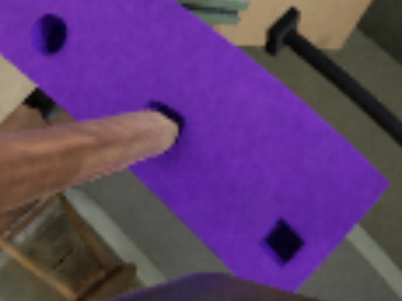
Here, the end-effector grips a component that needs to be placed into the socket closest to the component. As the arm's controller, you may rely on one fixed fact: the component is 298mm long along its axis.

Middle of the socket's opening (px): (158, 126)
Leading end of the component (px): (158, 131)
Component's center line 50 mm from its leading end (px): (101, 143)
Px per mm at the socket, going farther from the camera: 2.7
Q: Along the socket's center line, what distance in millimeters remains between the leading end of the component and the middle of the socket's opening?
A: Hard to tell at this size: probably 0 to 16 mm. A closer look would settle it.
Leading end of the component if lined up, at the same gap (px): (156, 125)
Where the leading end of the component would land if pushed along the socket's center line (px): (160, 131)
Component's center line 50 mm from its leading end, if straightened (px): (95, 115)
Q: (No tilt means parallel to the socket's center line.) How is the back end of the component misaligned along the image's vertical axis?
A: Tilted down
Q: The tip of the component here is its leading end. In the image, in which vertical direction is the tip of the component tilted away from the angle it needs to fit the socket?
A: Up
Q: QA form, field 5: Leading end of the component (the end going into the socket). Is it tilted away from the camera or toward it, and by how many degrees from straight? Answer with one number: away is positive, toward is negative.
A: 4°
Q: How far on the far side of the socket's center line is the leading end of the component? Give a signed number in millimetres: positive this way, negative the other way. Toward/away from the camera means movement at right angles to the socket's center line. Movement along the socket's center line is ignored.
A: -1
